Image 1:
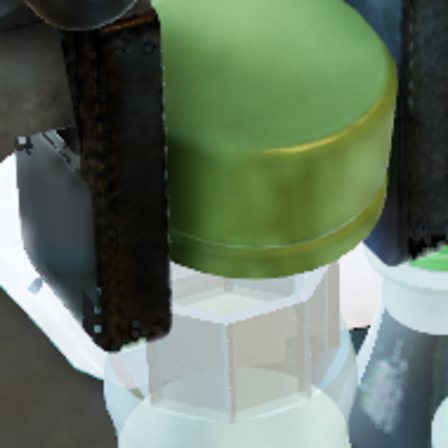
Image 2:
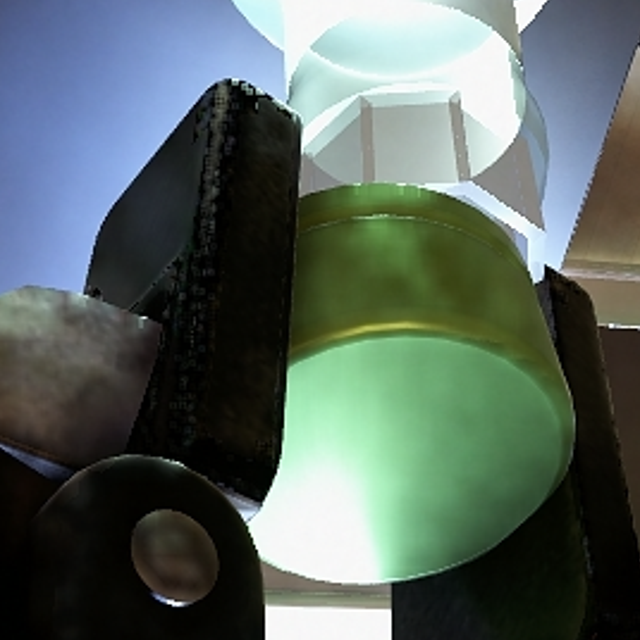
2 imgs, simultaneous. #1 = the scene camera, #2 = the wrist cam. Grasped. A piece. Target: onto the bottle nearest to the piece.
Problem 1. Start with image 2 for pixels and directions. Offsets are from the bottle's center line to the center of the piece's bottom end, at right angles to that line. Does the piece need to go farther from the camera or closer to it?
Farther from the camera, by 0.7 mm.
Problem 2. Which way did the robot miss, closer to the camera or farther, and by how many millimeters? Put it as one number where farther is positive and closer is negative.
-0.7 mm
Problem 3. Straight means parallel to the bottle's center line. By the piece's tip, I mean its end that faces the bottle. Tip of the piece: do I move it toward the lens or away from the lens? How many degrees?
Toward the lens, 7°
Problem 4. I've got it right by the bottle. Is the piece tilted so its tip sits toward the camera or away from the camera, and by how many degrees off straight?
Tip away from the camera, 7°
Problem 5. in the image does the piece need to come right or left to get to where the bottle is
right
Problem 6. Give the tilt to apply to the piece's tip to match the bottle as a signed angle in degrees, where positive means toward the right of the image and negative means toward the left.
+5°
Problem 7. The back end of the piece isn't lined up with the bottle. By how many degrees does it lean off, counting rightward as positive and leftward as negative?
+5°
